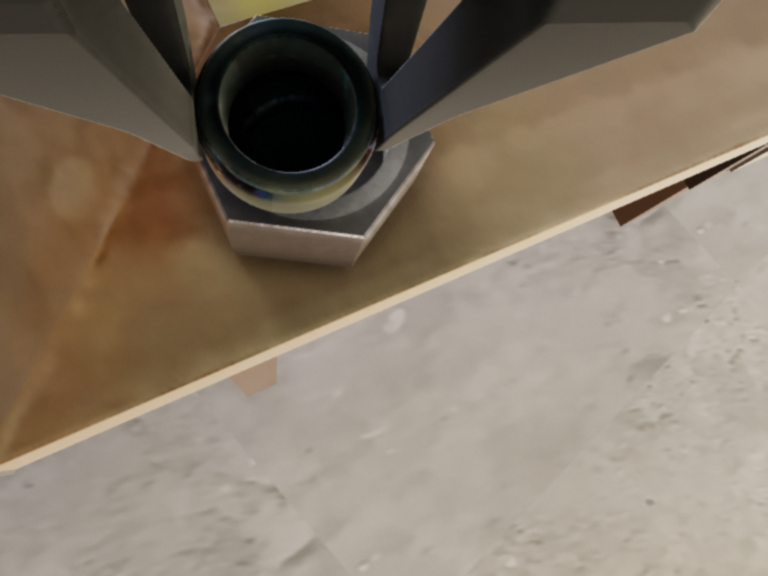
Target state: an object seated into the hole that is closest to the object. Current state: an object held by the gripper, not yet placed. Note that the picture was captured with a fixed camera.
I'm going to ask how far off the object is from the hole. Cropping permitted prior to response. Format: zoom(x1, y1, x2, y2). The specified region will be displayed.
zoom(100, 0, 500, 400)
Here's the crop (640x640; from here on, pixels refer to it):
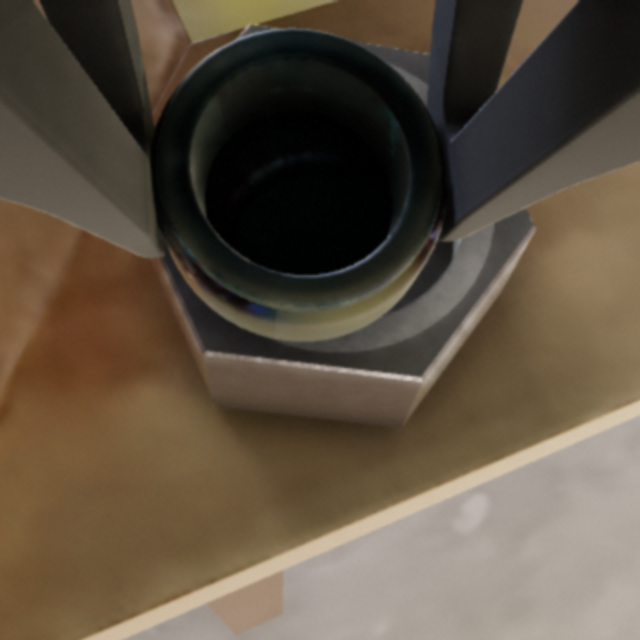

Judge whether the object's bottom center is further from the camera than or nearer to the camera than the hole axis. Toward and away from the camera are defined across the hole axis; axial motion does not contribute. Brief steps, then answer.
Bottom at [299, 209], hole at [334, 195]
Gap along the axis ≈ 7.2 mm
Pushed straight in, it lands at [298, 233]
Its miss has a component of 41.3 px nearer to the camera
Scale that way ≈ 6.56 px/mm
Offset = 41.3 / 6.56 = 6.3 mm
Answer: Nearer

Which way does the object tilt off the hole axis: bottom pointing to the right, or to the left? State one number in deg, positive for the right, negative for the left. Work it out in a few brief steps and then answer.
Bottom at [299, 209]
10 mm back along its center line: [301, 186]
If it were straight, that would be at [301, 171]
The difference has a component of 1.4 px to the right
At about 8.31 px/mm, that's 1.4 / 8.31 = 0.2 mm
Its top leans asin(0.2 / 10) = 1° that way, so its bottom points to the left
Answer: -1

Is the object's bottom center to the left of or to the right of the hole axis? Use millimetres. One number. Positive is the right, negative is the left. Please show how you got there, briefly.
Bottom at [299, 209], hole at [334, 195]
Gap along the axis ≈ 7.2 mm
Pushed straight in, it lands at [298, 233]
Its miss has a component of 32.4 px to the left
Scale that way ≈ 7.23 px/mm
Offset = 32.4 / 7.23 = 4.5 mm
Answer: -4.5

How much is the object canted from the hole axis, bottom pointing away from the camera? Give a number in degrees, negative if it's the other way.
11

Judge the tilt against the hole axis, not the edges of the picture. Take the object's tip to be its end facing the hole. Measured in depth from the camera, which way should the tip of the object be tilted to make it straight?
Toward the camera

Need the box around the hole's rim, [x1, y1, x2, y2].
[196, 76, 466, 322]

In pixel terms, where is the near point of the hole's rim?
[325, 322]

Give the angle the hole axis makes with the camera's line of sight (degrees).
28

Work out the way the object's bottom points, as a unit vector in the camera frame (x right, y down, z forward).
[-0.17, 0.03, 0.98]

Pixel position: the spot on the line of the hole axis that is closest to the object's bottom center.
[336, 170]
